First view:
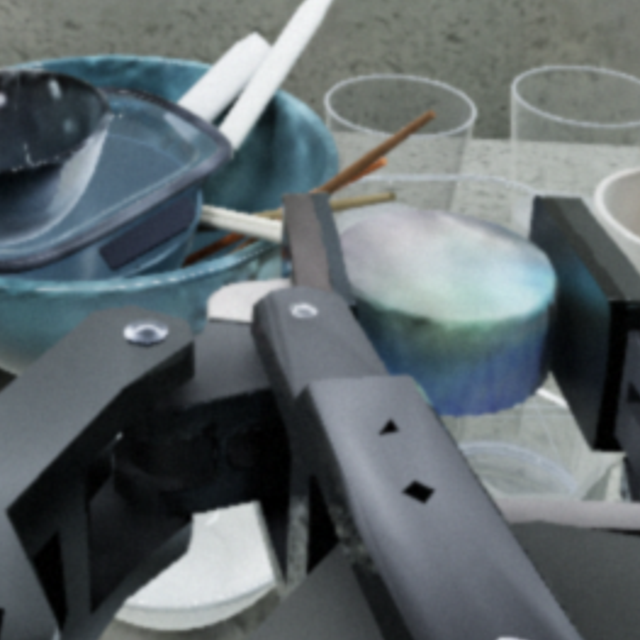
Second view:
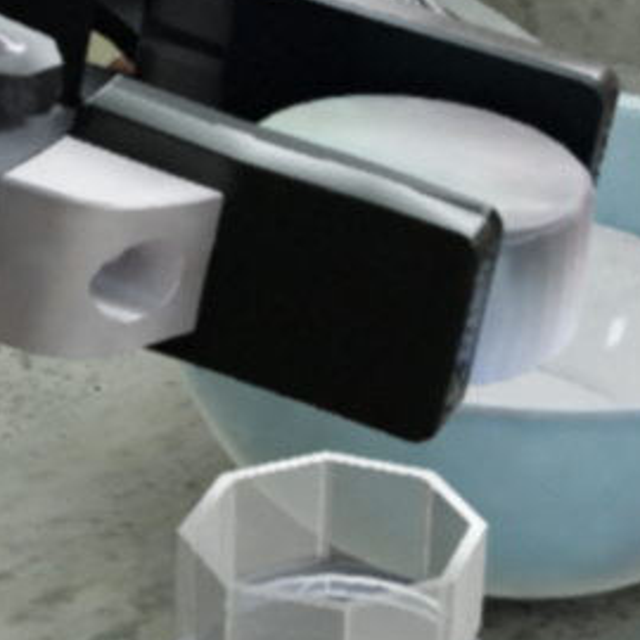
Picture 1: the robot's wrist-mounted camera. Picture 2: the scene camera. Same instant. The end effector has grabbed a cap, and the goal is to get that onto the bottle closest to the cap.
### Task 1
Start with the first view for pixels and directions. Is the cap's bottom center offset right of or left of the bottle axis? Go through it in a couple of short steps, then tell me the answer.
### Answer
Bottom at (434, 346), bottle at (517, 437)
Gap along the axis ≈ 17.1 mm
Pushed straight on, it lands at (423, 431)
Its miss has a component of 93.4 px left
Scale that way ≈ 6.57 px/mm
Offset = 93.4 / 6.57 = 14.2 mm
So: left
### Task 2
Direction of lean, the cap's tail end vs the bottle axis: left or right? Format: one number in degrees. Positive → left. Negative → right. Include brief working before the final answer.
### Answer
Bottom at (434, 346)
10 mm back along its center line: (440, 290)
If it were straight, that would be at (440, 292)
The difference has a component of 0.8 px left
At about 6.92 px/mm, that's 0.8 / 6.92 = 0.1 mm
Its tail end leans asin(0.1 / 10) = 1° that way, so its bottom points right
So: +1
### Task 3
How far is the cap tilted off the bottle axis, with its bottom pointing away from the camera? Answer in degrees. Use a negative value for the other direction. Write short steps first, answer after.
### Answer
If it were straight, the cap would be seen about 53° from end-on
It's seen about 56° from end-on
Its tail end leans 56 - 53 = 3° away from the camera, so its bottom points toward the camera
So: -3
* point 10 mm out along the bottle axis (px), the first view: (525, 387)
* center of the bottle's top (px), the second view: (335, 527)
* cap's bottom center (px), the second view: (402, 304)
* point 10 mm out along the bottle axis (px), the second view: (338, 435)
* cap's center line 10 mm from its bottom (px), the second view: (412, 211)
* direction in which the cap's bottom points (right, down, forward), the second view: [-0.18, 0.87, 0.46]
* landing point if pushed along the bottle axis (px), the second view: (394, 457)
